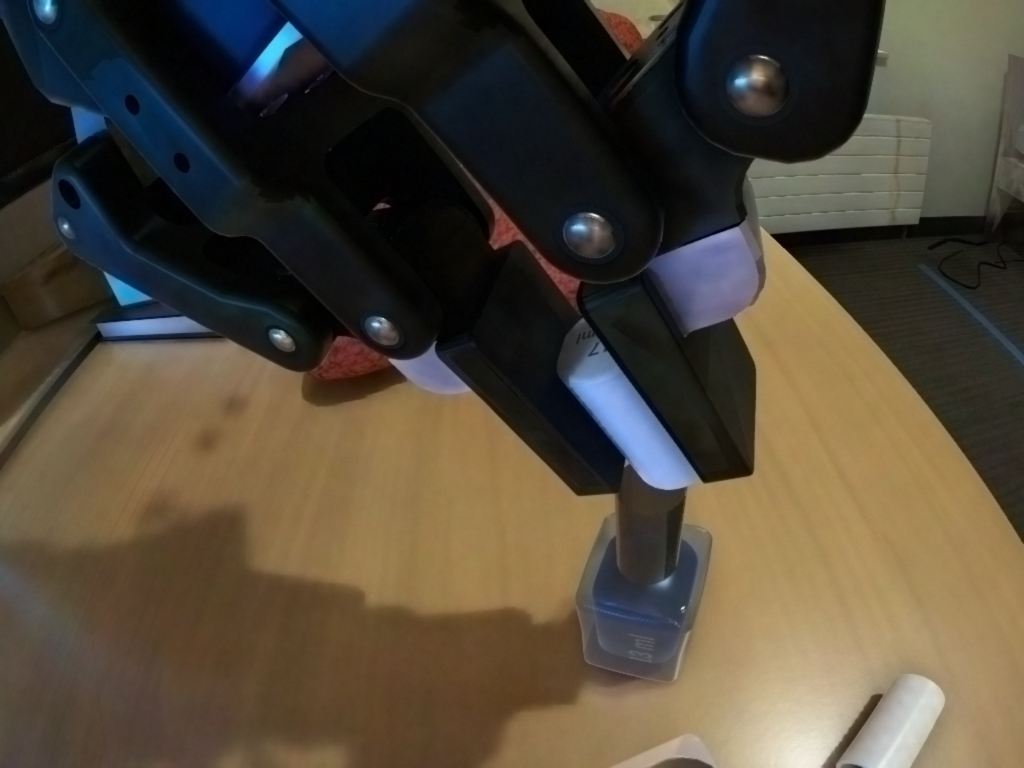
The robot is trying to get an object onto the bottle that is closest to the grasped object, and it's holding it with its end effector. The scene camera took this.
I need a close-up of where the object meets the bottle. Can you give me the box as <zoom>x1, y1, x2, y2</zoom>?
<zoom>560, 350, 790, 580</zoom>
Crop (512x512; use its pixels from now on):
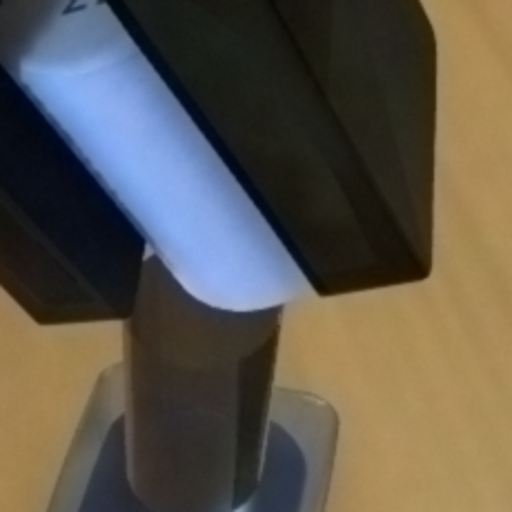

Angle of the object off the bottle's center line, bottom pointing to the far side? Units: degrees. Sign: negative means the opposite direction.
7

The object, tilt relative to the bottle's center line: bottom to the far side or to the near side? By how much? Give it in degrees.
Far side, 7 deg

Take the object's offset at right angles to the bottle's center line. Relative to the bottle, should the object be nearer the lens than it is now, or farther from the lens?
Nearer

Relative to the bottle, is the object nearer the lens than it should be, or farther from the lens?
Farther

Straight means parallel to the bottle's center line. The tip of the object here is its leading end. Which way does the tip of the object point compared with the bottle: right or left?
Right
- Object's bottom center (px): (268, 215)
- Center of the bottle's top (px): (201, 300)
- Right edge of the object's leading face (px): (373, 189)
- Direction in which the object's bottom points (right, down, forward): [0.59, 0.63, 0.51]
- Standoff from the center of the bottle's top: 7 mm
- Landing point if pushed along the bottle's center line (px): (263, 274)
